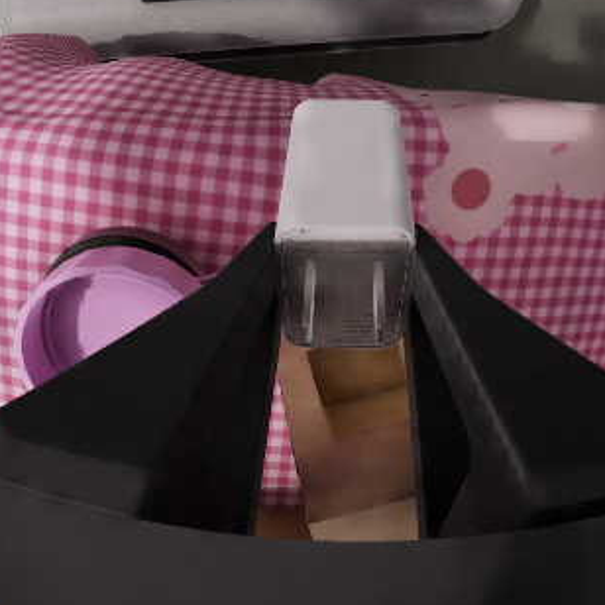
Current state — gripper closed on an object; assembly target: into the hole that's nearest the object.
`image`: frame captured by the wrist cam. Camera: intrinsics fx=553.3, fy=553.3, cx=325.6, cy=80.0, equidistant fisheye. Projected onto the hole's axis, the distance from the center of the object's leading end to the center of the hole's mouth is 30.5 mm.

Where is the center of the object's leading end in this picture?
[343, 277]
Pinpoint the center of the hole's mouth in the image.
[368, 375]
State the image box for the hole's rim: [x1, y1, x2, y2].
[304, 326, 450, 438]
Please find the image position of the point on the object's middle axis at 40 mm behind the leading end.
[346, 153]
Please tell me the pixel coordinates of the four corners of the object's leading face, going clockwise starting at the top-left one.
[303, 217], [385, 218], [392, 349], [291, 347]
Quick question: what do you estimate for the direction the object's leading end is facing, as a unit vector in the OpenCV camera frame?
[0.00, 0.87, 0.50]
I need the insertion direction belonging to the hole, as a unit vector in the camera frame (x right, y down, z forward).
[0.18, 0.98, 0.03]
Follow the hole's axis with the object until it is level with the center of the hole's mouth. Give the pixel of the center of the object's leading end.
[363, 375]
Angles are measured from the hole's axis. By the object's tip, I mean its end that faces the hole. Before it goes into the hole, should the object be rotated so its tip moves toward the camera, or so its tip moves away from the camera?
It should be rotated so its tip moves toward the camera.
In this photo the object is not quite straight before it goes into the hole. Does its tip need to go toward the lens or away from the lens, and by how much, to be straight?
Toward the lens, 29°
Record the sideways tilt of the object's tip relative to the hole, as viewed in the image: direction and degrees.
Left, 8°
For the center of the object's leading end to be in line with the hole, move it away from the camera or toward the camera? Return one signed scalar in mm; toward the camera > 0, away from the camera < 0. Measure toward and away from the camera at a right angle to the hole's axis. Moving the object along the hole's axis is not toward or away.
0.7
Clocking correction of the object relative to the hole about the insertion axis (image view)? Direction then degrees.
CCW 15 deg
